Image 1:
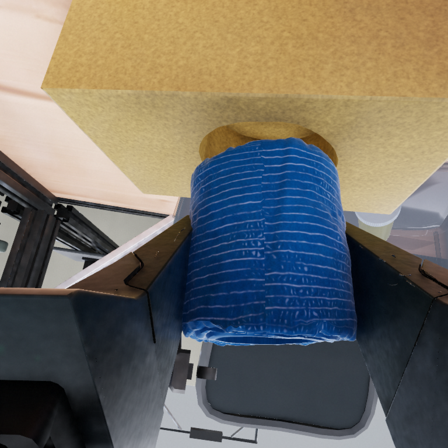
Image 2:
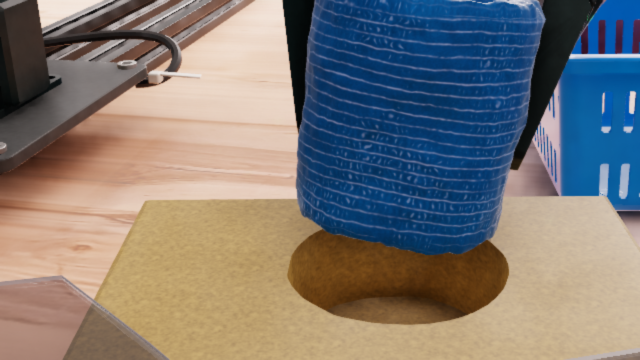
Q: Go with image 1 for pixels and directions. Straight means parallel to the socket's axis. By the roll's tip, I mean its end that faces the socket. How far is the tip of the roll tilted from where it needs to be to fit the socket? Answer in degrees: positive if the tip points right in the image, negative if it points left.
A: -7°
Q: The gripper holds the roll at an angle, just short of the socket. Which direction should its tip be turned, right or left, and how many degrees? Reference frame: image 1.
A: Right, 7 degrees
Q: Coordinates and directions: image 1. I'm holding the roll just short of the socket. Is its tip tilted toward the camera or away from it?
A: Away from the camera.
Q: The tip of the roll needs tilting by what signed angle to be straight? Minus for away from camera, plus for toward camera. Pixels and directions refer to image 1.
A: +6°
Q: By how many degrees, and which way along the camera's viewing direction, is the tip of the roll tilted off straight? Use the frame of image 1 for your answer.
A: 6° away from the camera
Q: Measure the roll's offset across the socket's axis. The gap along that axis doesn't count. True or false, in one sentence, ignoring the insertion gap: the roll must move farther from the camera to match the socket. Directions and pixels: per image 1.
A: True, it must move farther from the camera.
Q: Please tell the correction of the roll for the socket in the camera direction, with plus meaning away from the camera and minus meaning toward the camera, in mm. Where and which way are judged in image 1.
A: +6.1 mm
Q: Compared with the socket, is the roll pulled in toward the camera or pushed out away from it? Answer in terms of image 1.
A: Pulled in
